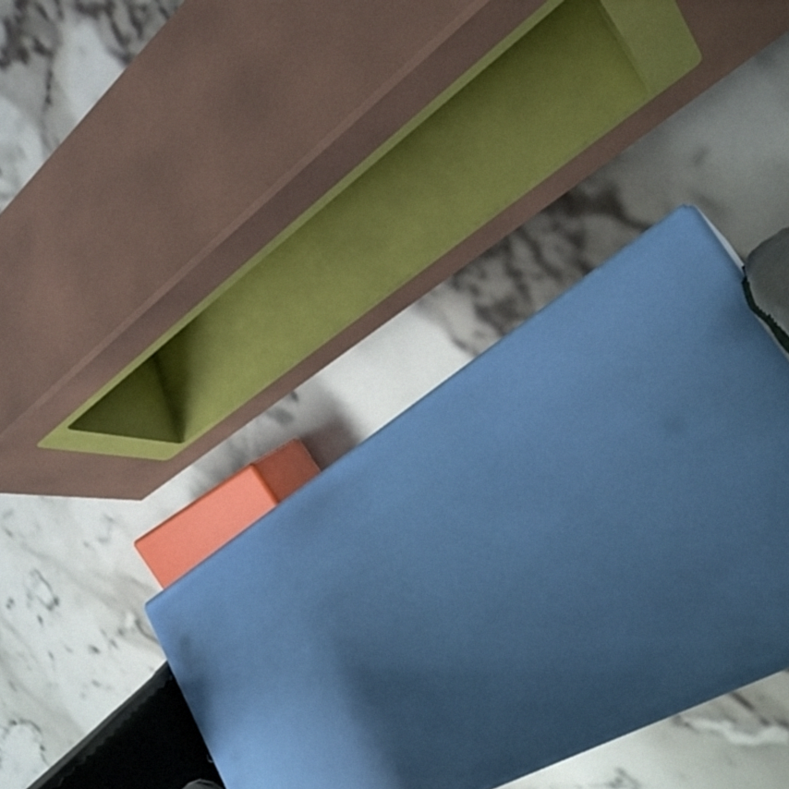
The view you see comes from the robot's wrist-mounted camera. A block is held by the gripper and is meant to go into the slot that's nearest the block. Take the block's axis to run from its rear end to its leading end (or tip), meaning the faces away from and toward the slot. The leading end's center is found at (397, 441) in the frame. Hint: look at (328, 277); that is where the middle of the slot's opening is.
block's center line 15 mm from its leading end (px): (482, 592)
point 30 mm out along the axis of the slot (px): (448, 577)
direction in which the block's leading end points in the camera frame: [-0.47, -0.86, 0.20]
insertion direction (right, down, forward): [-0.35, -0.89, 0.31]
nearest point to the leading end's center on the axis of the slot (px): (391, 435)
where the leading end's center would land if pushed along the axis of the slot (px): (335, 286)

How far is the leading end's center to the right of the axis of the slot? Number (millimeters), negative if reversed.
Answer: 0.3

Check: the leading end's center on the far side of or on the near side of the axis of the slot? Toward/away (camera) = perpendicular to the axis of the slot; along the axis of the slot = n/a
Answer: far side

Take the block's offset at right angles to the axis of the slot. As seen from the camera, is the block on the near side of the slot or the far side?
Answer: far

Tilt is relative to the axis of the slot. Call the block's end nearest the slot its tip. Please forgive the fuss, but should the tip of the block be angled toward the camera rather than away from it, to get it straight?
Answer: No

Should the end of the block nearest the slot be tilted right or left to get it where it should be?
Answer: right

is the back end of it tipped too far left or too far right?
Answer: right

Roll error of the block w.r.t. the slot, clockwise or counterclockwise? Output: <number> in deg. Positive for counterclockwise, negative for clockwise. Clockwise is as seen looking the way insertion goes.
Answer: 1
